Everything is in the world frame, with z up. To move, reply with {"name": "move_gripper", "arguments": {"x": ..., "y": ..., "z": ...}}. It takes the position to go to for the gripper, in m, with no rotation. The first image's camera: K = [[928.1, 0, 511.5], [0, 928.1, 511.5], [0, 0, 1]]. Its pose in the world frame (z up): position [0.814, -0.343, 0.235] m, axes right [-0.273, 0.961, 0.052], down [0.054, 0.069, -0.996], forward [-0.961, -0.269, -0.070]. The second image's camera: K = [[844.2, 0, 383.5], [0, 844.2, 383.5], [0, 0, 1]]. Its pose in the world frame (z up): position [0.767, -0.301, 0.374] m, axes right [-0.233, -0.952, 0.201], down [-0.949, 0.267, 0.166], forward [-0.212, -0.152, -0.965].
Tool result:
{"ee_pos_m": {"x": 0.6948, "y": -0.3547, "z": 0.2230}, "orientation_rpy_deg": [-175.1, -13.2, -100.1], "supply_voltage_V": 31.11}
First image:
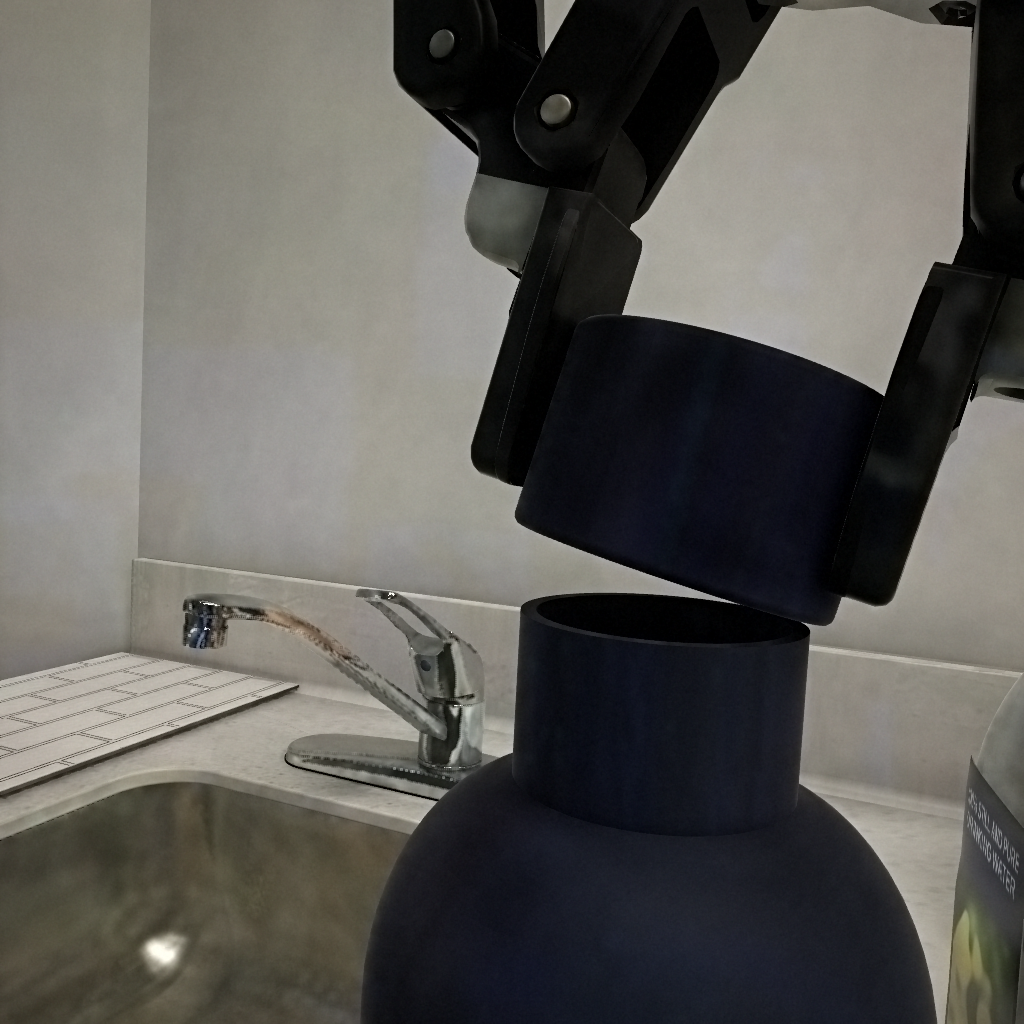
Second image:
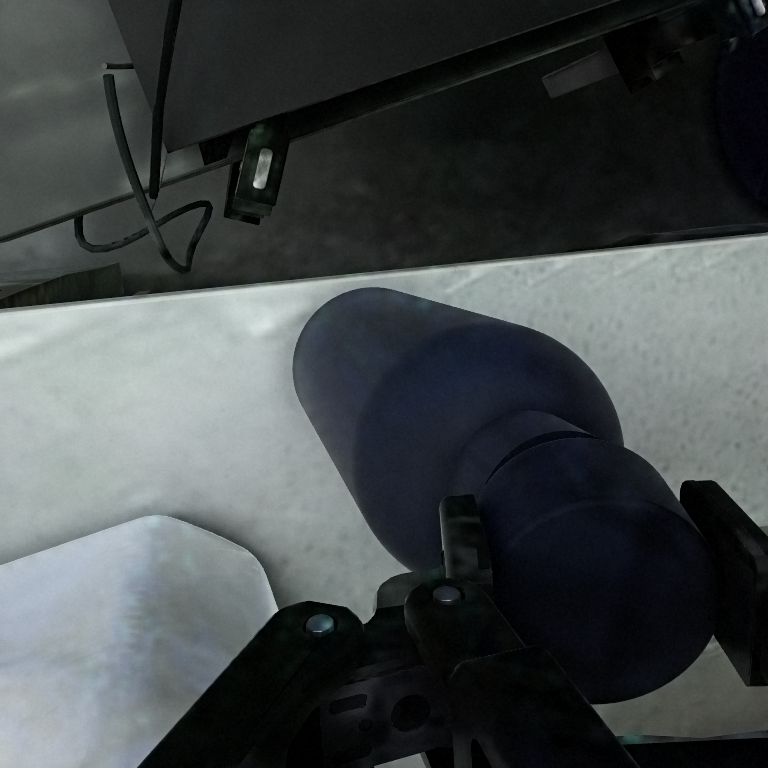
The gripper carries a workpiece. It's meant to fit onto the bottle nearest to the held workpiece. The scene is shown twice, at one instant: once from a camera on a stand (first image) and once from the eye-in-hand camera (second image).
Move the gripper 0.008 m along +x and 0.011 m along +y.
{"name": "move_gripper", "arguments": {"x": 0.7028, "y": -0.3437, "z": 0.2230}}
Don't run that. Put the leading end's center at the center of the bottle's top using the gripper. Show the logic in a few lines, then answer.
Now at {"x": 0.6948, "y": -0.3547, "z": 0.2230}
Move by {"x": 0.0018, "y": -0.0001, "z": -0.0055}
x: 0.6948 + 0.0018 = 0.6966
y: -0.3547 - 0.0001 = -0.3548
z: 0.2230 - 0.0055 = 0.2175
=> {"name": "move_gripper", "arguments": {"x": 0.6966, "y": -0.3548, "z": 0.2175}}
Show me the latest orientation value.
[-175.1, -13.2, -100.1]
